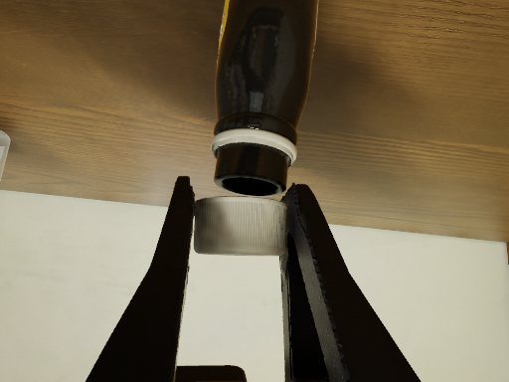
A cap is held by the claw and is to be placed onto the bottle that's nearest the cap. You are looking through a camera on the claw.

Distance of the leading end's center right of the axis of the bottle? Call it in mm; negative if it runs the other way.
-2.2
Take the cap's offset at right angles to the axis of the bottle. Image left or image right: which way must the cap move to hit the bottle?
Image right
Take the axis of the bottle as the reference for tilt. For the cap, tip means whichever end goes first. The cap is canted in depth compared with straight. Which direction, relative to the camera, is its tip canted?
Toward the camera
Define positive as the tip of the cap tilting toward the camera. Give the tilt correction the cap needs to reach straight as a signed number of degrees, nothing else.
-5
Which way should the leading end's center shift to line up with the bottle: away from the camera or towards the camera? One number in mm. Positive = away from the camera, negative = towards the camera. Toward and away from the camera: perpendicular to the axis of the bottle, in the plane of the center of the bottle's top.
1.7
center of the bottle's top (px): (249, 187)
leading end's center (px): (240, 204)
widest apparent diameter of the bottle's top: 74 px
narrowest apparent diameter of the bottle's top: 22 px
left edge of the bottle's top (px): (213, 183)
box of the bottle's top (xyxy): [213, 174, 286, 198]
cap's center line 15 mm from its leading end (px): (239, 251)
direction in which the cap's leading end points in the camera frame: [0.02, -0.98, 0.19]
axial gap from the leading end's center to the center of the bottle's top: 6.4 mm
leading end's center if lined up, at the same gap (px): (247, 206)
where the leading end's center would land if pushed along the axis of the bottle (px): (243, 185)
